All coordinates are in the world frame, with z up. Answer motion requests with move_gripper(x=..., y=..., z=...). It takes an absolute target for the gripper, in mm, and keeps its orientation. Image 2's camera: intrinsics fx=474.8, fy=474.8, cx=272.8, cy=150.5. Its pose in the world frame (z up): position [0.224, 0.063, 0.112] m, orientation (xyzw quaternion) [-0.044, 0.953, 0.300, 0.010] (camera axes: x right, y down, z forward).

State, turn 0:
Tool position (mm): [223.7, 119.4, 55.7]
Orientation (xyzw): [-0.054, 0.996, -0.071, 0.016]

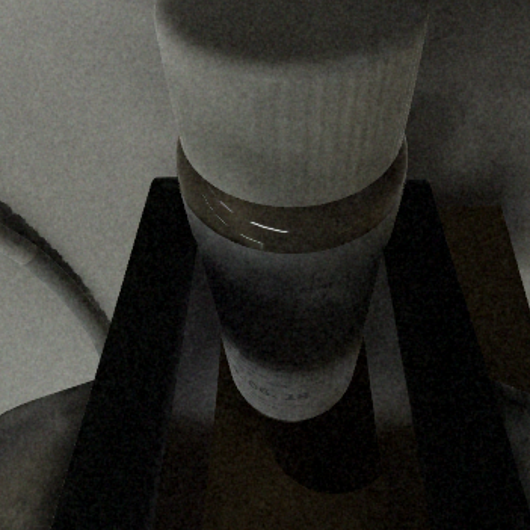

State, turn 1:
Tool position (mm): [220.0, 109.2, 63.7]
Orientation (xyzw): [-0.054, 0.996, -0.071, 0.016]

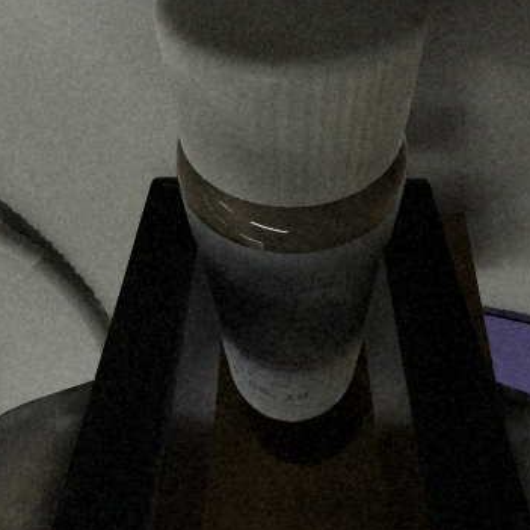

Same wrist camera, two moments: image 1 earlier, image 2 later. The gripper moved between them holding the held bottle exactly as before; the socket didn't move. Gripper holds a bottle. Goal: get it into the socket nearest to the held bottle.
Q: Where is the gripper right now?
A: [220.0, 109.2, 63.7]

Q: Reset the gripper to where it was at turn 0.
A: move_gripper(x=223.7, y=119.4, z=55.7)

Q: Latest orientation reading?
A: [-0.054, 0.996, -0.071, 0.016]
